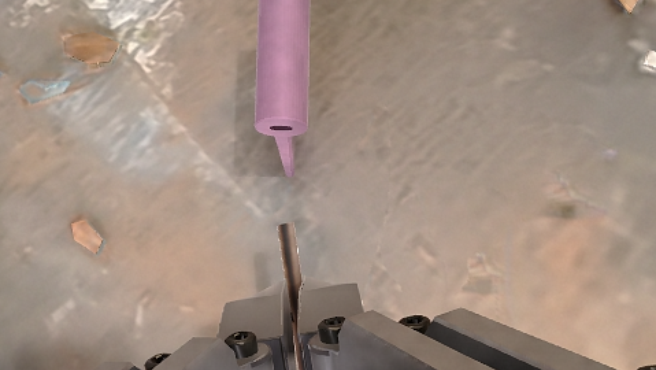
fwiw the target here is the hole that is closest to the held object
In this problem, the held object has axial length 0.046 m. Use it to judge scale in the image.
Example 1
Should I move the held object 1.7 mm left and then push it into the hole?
No. Swing the held object's rear end 10.0 deg left, pivoting on its leading end. Then make that move, and push it straight in.
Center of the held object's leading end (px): x=285, y=223
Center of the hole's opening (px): x=281, y=128
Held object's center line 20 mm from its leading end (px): x=297, y=297
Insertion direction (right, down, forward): [0.02, -0.98, 0.18]
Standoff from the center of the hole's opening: 26.4 mm
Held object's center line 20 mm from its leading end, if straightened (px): x=283, y=299
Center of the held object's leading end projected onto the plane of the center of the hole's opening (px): x=287, y=128
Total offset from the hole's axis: 1.7 mm
